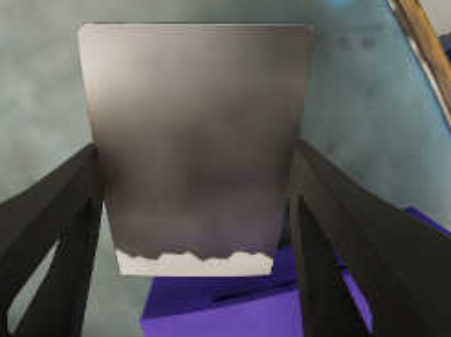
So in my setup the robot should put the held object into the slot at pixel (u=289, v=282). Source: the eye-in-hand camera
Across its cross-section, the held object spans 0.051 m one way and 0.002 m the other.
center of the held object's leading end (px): (195, 274)
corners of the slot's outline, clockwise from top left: (212, 298), (363, 258), (366, 262), (212, 302)
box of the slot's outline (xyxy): [212, 258, 366, 302]
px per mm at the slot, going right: 3.0
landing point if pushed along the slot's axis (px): (202, 298)
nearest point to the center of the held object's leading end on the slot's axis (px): (284, 258)
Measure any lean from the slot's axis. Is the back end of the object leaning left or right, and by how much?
Right, 11°
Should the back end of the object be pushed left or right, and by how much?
Left, 11°
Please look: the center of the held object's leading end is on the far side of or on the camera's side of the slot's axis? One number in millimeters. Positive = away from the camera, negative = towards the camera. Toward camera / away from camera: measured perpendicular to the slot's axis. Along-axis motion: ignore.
+4.5
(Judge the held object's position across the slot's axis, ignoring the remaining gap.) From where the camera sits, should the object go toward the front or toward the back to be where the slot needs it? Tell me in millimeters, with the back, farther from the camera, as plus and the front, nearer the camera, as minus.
-4.5 mm
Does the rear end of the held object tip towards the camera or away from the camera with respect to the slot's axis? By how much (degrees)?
towards, 33°
